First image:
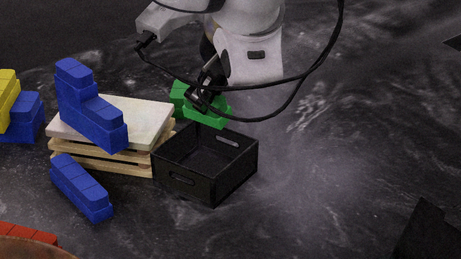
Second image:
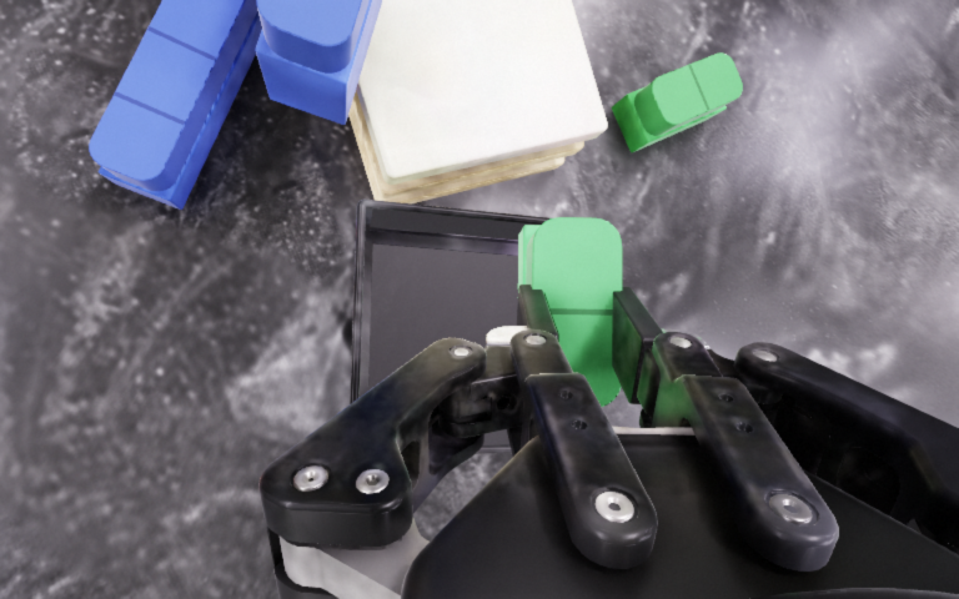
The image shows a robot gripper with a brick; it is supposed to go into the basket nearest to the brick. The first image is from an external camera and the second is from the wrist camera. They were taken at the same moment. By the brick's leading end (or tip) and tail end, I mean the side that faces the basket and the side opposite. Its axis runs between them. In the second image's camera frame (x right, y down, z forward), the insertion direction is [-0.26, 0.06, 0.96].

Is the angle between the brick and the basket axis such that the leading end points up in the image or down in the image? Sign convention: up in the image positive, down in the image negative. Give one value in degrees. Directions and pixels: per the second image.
0
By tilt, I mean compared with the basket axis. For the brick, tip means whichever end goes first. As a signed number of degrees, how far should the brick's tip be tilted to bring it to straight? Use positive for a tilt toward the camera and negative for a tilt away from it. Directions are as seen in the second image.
+14°
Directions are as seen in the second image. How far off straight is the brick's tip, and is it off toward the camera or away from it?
14°, away from the camera
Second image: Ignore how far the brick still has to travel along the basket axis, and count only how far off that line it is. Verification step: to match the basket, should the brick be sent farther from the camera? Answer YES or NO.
NO
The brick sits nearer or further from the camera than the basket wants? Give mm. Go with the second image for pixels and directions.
Further, 20.7 mm.
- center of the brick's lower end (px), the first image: (208, 116)
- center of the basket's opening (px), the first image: (204, 146)
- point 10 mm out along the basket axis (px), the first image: (204, 140)
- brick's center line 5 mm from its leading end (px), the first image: (207, 113)
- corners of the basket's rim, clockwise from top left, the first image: (152, 153), (197, 118), (256, 140), (213, 177)
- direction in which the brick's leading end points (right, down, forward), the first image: [0.14, 0.69, 0.71]
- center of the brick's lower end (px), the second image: (557, 314)
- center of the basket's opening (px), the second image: (481, 331)
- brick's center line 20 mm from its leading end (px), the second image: (567, 313)
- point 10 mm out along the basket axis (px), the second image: (487, 331)
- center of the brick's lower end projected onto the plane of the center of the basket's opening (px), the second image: (524, 316)
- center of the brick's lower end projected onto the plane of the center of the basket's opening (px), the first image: (209, 138)
